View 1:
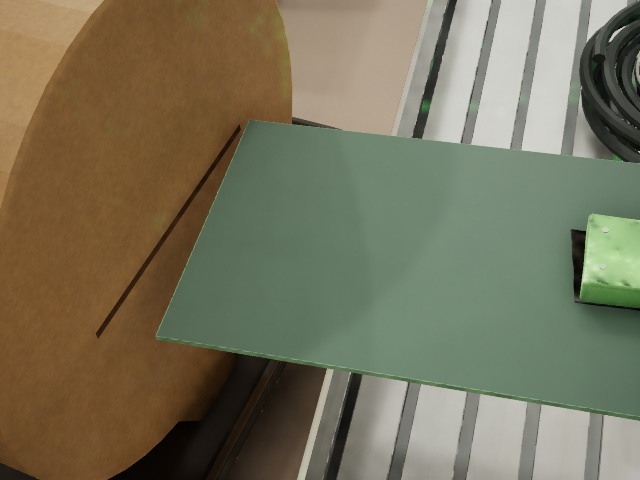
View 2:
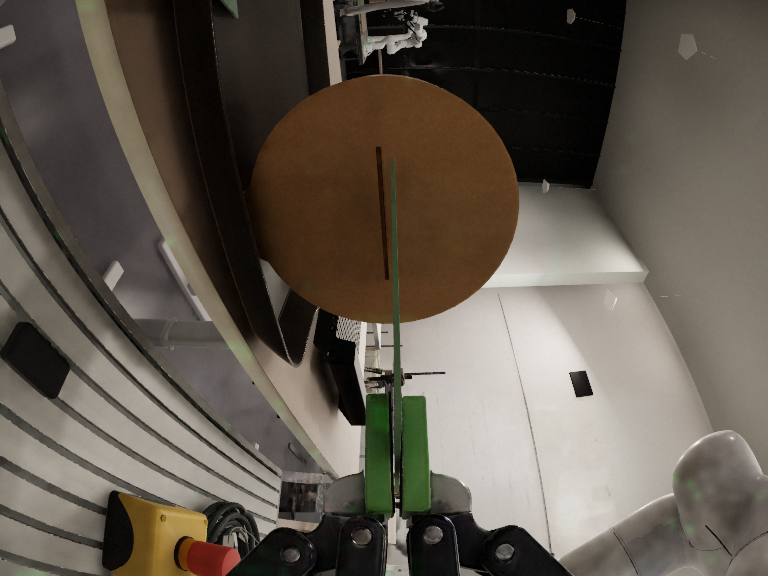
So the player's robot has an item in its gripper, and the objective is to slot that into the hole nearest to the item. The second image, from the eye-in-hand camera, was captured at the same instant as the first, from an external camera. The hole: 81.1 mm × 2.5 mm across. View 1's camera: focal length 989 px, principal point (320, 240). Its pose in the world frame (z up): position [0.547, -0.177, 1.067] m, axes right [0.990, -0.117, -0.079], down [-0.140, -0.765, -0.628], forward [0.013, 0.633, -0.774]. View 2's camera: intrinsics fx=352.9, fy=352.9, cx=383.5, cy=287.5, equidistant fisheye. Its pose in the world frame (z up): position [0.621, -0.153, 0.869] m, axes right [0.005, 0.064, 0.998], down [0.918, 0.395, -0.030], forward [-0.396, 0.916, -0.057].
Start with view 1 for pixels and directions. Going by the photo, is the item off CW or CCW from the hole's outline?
It's off 2.0° CW.
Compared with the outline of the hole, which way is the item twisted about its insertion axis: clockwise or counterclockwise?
It's twisted clockwise.
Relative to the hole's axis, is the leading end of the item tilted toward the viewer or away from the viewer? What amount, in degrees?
5.4° toward
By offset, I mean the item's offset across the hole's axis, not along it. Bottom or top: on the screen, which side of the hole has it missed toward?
top
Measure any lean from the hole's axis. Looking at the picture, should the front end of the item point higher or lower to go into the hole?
higher
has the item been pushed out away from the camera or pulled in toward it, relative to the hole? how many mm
pulled in toward the camera, 4.6 mm
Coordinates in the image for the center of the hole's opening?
(174, 223)
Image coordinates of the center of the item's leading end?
(206, 219)
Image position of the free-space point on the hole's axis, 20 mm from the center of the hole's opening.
(237, 242)
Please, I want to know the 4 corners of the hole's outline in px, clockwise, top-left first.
(239, 123), (240, 129), (98, 339), (95, 333)
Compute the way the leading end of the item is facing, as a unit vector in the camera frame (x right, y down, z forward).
[-0.97, -0.13, 0.22]
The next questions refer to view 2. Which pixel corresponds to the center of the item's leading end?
(393, 227)
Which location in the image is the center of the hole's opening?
(383, 218)
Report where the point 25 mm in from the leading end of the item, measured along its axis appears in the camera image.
(394, 259)
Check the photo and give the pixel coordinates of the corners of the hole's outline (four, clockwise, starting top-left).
(375, 146), (380, 146), (389, 279), (385, 279)
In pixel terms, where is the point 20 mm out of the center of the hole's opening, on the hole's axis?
(381, 235)
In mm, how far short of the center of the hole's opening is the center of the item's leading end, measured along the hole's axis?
11.4 mm
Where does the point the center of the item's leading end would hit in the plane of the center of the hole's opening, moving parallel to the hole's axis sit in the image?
(393, 219)
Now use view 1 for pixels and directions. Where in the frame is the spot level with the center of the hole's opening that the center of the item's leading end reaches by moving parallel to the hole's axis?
(170, 208)
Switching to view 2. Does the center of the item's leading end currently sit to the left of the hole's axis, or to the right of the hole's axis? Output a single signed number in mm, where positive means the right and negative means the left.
5.8
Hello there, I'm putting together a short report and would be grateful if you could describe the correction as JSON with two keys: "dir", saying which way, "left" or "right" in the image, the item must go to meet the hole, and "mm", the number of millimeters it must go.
{"dir": "left", "mm": 5.8}
